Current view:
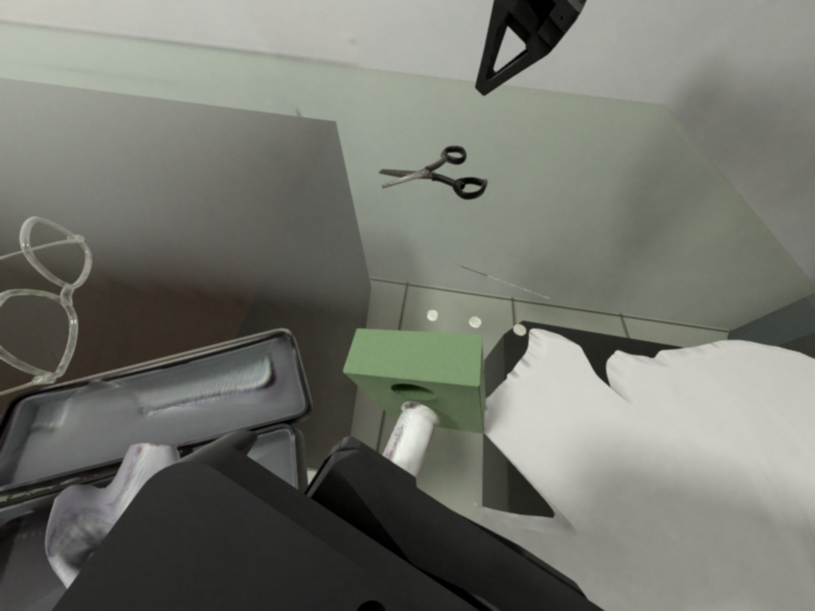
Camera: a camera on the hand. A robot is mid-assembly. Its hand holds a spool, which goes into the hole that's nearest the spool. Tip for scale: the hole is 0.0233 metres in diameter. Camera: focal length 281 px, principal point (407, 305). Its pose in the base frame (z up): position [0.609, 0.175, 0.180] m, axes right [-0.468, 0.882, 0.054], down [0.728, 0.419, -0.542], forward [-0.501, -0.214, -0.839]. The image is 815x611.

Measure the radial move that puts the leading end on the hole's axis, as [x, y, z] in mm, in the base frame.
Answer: [1.9, -6.2, 14.1]
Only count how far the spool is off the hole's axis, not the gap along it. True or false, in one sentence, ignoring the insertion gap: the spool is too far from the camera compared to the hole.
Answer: True, it is too far from the camera.
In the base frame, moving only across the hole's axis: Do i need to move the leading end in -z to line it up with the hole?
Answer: no
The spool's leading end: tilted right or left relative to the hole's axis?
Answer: right
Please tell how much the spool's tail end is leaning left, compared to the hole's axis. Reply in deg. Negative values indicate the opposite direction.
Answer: 13
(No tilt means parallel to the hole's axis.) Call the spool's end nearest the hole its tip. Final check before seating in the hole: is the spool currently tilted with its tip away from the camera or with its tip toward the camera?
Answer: It is tilted with its tip 3° away from the camera.
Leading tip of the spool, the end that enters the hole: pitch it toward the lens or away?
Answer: Toward the lens
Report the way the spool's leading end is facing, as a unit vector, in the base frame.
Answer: [-1.00, -0.08, -0.05]
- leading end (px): (421, 410)
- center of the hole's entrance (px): (413, 392)
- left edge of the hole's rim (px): (390, 387)
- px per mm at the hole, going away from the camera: 0.6
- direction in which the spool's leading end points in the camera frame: [0.40, -0.73, 0.55]
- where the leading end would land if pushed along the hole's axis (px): (423, 402)
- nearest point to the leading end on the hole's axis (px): (411, 401)
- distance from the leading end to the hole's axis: 15 mm
